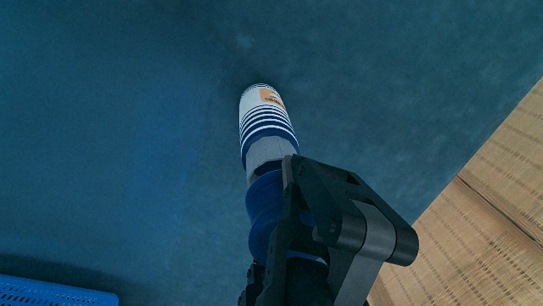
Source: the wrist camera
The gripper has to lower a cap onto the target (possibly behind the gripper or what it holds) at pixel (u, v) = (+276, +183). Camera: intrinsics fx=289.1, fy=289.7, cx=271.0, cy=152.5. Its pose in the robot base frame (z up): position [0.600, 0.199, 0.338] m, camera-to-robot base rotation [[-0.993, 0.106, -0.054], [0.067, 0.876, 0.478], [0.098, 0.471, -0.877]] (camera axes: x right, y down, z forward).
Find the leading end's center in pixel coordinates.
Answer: [280, 198]

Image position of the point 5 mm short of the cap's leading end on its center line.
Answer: [281, 203]

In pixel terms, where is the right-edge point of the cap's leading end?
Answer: [314, 190]

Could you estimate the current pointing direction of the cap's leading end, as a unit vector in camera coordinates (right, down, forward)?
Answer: [-0.17, -0.51, 0.85]

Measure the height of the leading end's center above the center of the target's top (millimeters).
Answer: 10.7

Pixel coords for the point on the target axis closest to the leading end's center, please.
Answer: [278, 192]

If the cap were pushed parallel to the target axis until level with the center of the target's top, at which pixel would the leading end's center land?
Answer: [278, 189]

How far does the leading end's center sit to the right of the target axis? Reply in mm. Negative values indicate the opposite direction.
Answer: 0.6

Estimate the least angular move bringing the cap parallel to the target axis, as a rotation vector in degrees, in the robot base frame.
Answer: [3, 4, 0]

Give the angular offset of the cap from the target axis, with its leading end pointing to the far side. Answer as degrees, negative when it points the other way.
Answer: -3

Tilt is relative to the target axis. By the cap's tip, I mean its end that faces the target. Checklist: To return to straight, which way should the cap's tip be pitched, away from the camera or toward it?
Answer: The tip should be pitched 3° away from the camera.

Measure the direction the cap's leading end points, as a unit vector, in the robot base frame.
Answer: [0.07, -0.05, -1.00]

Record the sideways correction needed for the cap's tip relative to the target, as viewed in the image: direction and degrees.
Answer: Right, 4°

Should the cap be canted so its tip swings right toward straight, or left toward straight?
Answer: Right

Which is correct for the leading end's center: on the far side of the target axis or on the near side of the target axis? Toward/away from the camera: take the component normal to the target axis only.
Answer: far side
